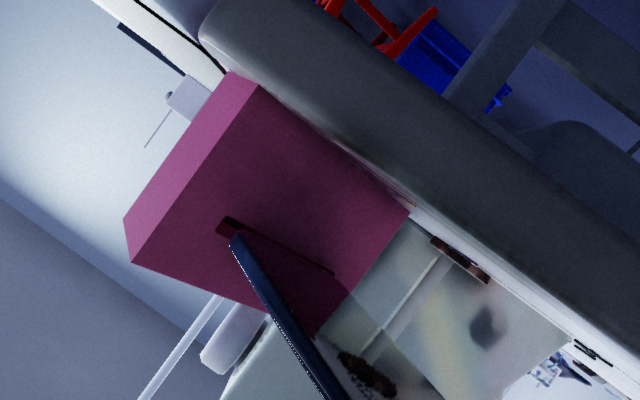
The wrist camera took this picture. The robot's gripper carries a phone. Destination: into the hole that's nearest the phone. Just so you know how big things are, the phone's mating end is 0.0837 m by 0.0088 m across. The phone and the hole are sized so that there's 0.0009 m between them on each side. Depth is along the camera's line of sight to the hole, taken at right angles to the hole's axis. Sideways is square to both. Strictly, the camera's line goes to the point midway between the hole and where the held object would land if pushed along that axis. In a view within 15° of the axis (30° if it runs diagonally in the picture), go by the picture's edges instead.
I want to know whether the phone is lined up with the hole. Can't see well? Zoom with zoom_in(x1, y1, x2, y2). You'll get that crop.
zoom_in(120, 130, 390, 400)
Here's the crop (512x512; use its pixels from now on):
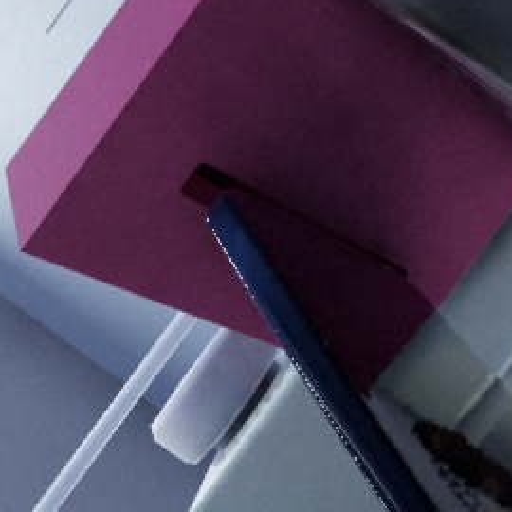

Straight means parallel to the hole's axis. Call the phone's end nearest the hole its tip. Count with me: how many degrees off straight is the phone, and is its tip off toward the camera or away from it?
3 degrees, toward the camera.

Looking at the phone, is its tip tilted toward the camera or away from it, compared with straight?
toward
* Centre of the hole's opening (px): (307, 237)
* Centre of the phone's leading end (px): (312, 242)
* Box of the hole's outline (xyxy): [176, 159, 410, 297]
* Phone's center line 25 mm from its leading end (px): (353, 293)
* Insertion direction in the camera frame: [-0.48, -0.39, 0.79]
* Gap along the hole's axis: 3.0 mm
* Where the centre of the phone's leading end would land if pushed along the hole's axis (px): (308, 236)
